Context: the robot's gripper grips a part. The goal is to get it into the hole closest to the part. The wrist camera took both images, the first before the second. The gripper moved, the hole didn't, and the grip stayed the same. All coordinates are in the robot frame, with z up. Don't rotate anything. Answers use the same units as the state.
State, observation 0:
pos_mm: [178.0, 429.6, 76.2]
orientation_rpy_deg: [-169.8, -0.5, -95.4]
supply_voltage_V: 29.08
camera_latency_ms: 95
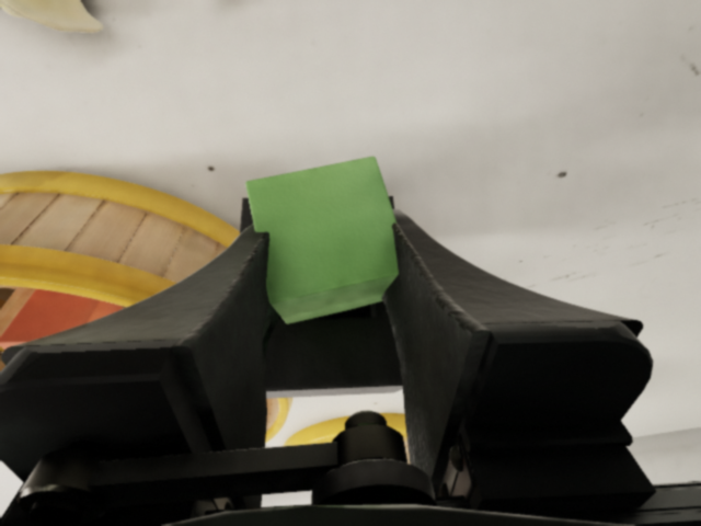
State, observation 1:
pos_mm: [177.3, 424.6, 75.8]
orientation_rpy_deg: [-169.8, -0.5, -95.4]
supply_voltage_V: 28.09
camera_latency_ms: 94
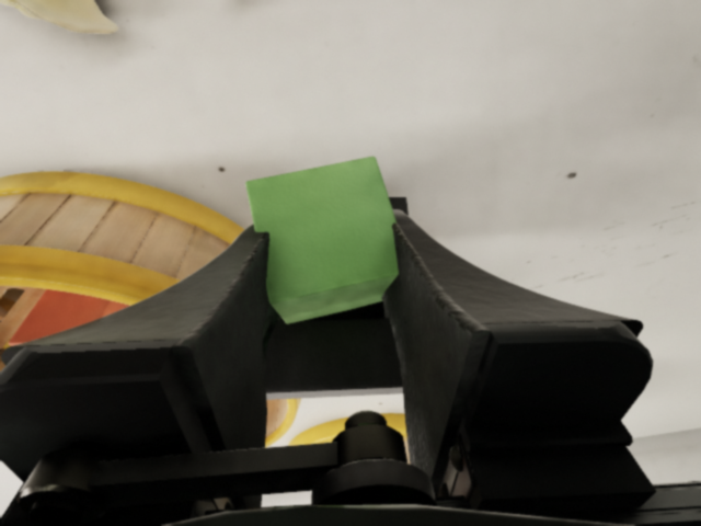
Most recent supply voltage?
28.09 V
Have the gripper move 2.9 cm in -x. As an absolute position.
[148.3, 424.6, 75.8]
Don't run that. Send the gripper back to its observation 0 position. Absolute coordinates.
[178.0, 429.6, 76.2]
